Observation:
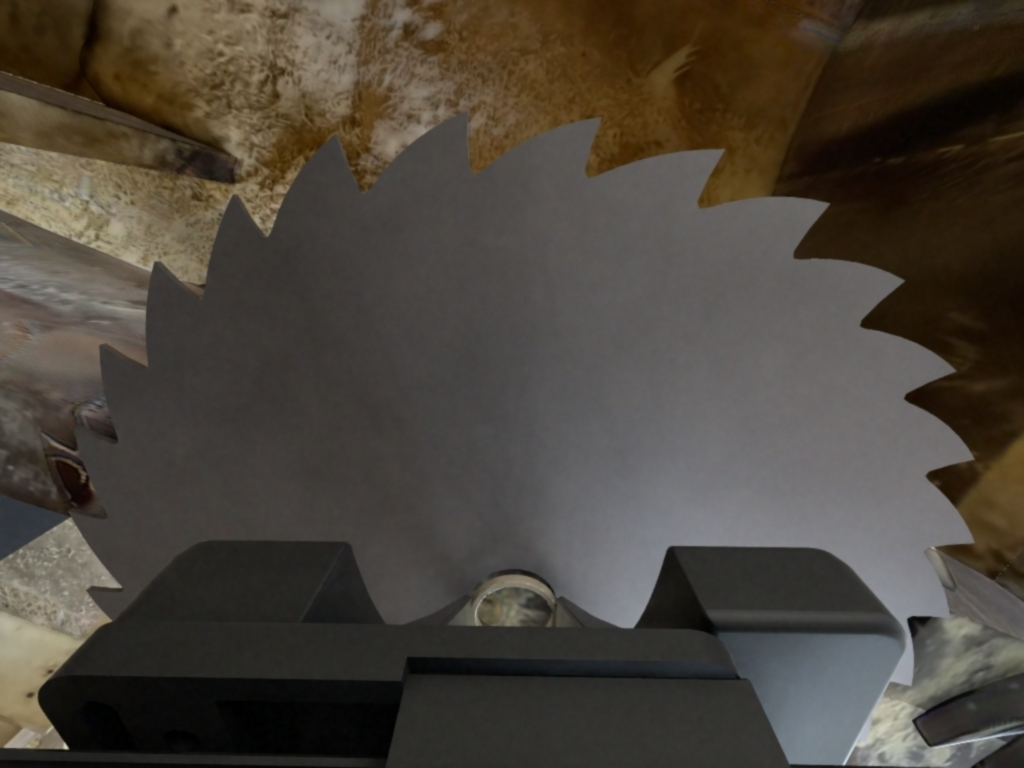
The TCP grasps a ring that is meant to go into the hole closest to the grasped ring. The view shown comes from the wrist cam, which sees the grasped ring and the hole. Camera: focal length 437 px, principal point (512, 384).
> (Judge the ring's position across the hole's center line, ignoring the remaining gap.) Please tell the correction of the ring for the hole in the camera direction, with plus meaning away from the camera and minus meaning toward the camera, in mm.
+2.0 mm
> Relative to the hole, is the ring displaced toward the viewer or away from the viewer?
Toward the viewer
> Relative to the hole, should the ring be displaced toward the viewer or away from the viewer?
Away from the viewer
